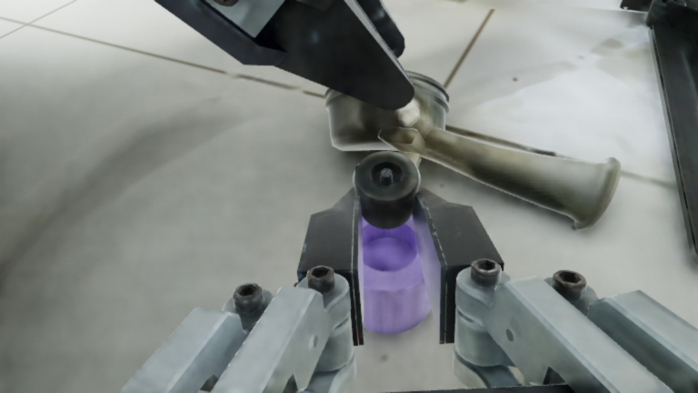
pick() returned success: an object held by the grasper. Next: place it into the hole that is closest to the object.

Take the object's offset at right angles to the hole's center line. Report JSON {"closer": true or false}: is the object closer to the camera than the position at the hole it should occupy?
{"closer": false}
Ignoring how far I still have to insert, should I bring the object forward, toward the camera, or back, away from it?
I should bring it forward.
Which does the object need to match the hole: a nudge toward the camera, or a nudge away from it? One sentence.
It needs a nudge toward the camera.
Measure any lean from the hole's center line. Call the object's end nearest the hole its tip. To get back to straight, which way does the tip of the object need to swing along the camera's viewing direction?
Toward the camera
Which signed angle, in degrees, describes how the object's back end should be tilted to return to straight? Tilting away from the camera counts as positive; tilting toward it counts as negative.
+7°
